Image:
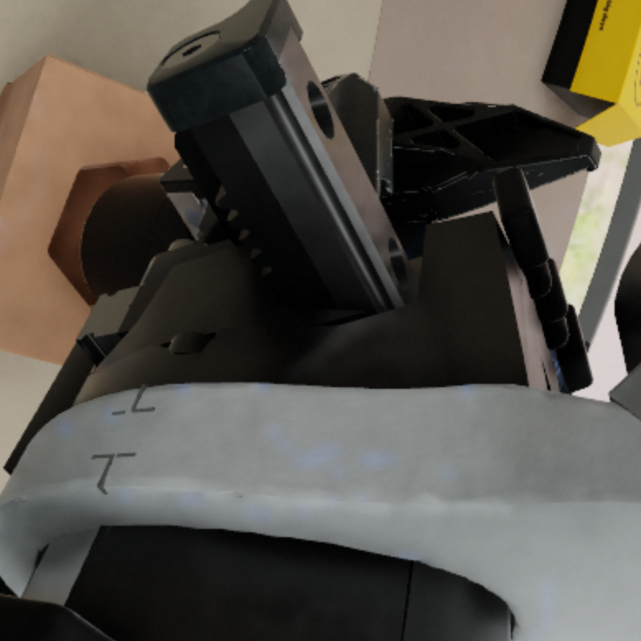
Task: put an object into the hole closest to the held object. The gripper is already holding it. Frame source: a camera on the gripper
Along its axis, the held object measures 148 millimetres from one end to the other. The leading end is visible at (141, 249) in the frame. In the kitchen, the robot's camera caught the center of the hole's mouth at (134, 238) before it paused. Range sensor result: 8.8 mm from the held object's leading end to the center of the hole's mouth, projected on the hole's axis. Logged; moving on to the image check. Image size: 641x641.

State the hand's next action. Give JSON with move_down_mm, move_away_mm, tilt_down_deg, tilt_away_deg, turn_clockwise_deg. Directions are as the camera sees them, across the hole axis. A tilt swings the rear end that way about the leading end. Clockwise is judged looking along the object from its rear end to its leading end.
{"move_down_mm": -3.5, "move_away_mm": 1.0, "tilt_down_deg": 0, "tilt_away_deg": -14, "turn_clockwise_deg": 0}
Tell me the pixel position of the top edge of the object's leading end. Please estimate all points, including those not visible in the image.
(145, 176)
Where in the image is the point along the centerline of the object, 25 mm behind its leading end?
(192, 252)
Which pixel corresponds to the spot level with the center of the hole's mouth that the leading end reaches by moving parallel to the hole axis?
(130, 248)
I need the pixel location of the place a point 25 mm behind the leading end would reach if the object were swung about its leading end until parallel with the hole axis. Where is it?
(175, 252)
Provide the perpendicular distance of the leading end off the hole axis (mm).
3.6
